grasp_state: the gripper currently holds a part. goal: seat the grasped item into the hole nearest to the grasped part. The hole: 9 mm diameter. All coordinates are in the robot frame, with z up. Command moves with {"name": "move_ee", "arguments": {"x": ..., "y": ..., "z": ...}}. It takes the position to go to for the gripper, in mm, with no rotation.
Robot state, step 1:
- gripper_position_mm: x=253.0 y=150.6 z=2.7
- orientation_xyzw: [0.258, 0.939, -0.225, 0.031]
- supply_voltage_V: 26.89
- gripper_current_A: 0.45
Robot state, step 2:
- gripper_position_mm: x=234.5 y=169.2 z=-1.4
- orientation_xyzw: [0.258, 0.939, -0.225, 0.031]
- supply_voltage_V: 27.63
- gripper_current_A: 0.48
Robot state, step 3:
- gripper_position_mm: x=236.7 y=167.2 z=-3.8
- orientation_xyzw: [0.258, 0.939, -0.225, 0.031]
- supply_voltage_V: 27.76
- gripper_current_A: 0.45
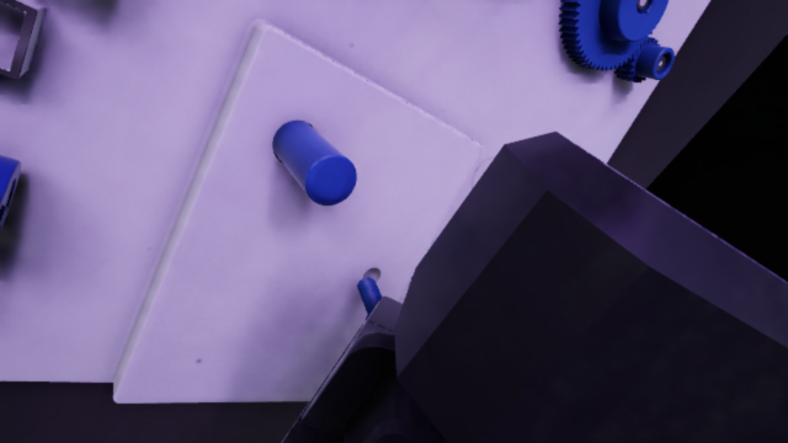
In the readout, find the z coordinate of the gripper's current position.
-3.8 mm
